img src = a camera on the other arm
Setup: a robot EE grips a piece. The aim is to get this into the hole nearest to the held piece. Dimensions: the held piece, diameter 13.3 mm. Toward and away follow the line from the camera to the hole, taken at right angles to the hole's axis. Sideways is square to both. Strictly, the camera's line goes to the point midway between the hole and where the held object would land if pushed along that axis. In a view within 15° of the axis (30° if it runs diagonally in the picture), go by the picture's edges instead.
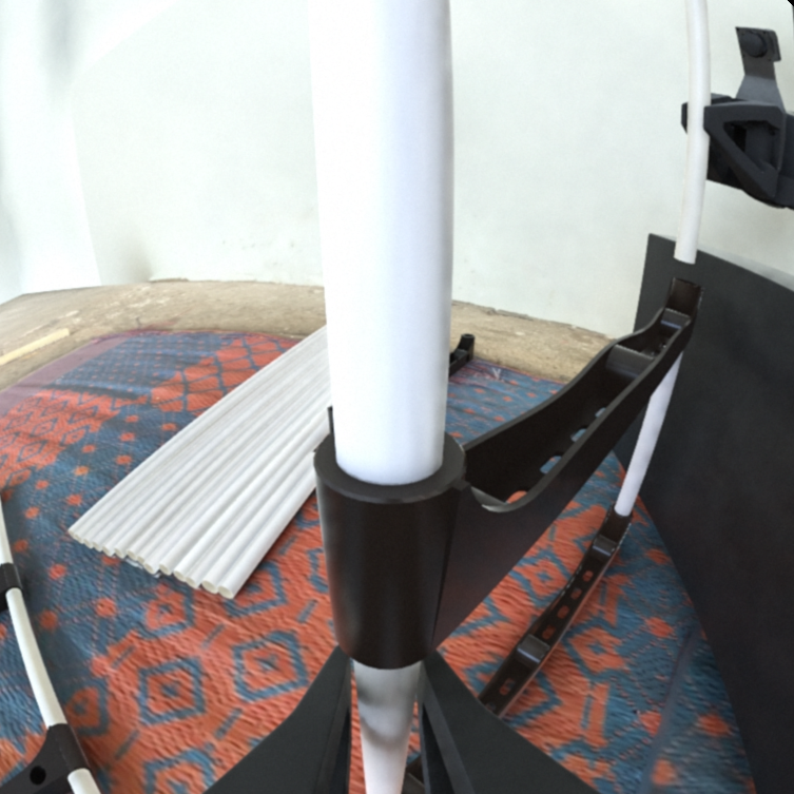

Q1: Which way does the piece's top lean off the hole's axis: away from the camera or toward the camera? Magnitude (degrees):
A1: toward, 5°
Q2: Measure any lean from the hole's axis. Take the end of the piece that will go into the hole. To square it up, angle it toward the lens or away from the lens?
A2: Toward the lens
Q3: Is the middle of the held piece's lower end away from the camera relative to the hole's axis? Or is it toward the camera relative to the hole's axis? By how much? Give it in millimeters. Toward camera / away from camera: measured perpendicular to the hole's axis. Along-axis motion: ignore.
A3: Hard to tell from this view: probably between 19 mm toward and 6 mm away. A closer look or another angle would help.
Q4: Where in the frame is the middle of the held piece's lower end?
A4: [684, 259]
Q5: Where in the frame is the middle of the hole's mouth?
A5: [687, 282]
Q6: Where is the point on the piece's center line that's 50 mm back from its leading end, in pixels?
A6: [694, 183]
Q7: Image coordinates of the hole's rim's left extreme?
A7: [677, 279]
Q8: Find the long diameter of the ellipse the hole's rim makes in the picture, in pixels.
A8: 21 px
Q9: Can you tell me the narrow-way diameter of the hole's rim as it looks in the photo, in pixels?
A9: 2 px
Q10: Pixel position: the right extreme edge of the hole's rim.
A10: [697, 285]
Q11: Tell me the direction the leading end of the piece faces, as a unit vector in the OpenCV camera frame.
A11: [0.09, 0.72, 0.69]
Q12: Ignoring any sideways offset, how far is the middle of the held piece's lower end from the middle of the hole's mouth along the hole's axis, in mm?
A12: 14 mm
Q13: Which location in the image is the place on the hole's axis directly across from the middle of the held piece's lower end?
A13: [691, 261]
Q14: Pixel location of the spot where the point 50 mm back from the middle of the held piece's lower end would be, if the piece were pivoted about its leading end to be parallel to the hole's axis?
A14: [693, 183]
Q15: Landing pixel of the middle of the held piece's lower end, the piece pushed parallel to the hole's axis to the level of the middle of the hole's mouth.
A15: [680, 281]
